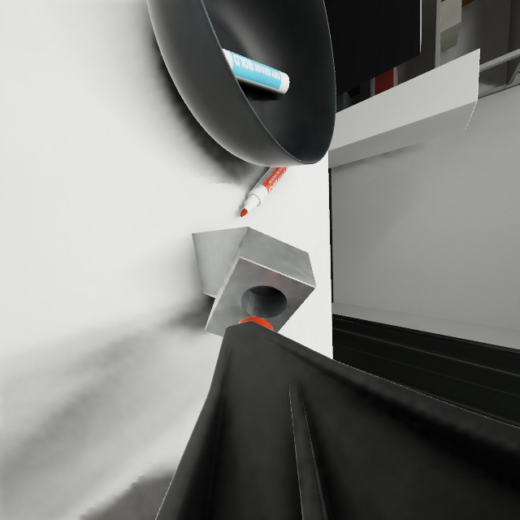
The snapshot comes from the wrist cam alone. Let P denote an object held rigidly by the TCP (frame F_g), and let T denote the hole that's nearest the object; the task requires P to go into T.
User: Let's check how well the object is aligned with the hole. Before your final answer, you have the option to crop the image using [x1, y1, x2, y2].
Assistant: [200, 260, 320, 380]
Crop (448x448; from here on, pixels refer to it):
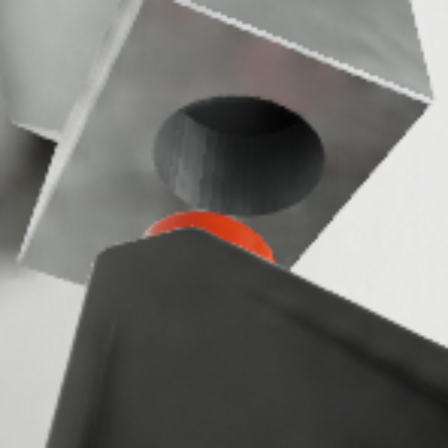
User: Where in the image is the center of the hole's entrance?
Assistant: x=238, y=160
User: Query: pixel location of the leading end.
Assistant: x=207, y=258
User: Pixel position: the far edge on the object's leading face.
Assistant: x=204, y=302
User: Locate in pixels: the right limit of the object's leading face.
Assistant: x=275, y=271
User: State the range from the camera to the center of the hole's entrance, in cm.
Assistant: 10.8 cm
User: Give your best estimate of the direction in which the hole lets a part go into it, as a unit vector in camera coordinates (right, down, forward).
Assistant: [0.07, -0.57, 0.82]
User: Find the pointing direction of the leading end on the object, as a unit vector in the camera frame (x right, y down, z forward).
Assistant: [0.17, -0.51, 0.84]
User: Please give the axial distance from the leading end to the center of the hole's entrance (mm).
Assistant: 17.8 mm
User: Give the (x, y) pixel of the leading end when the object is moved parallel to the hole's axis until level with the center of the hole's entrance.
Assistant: x=218, y=152
